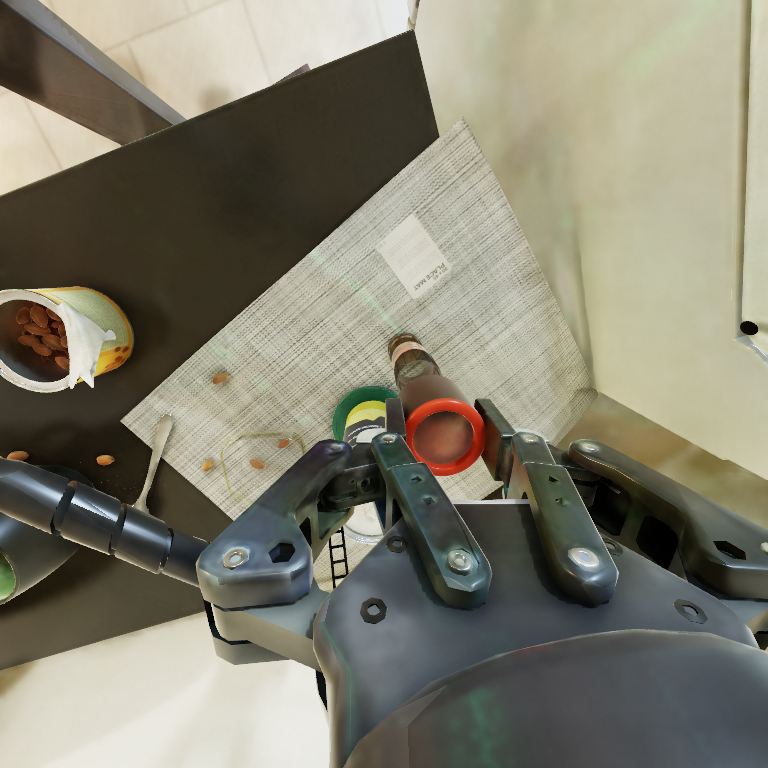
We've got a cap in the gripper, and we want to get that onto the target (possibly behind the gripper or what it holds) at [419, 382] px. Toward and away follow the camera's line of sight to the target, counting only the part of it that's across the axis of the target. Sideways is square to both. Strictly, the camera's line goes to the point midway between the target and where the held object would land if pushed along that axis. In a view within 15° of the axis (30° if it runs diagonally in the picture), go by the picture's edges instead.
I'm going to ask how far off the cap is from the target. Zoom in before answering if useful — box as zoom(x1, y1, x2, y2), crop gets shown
zoom(370, 320, 510, 460)
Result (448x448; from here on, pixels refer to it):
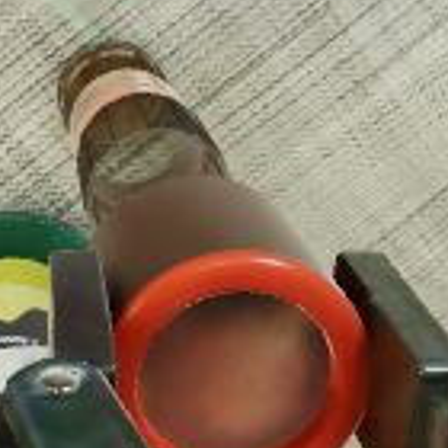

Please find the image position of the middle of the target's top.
(159, 200)

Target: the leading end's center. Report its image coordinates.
(193, 285)

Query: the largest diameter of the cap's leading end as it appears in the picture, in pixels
230 px

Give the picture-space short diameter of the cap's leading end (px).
211 px

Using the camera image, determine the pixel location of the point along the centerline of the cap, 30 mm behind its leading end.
(222, 366)

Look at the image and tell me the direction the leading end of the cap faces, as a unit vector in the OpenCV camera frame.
[-0.01, -0.32, 0.95]

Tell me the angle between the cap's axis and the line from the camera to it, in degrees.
24°

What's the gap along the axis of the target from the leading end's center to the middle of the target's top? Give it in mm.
57.2 mm

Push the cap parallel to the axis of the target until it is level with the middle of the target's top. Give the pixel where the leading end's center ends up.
(153, 183)

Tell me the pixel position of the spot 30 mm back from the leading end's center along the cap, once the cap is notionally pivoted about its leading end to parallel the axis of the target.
(225, 366)

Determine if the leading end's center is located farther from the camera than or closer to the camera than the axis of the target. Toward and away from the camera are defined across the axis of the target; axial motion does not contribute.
Closer

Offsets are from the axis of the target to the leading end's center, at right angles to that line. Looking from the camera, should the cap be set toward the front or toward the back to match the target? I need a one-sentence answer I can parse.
It should be set toward the back.
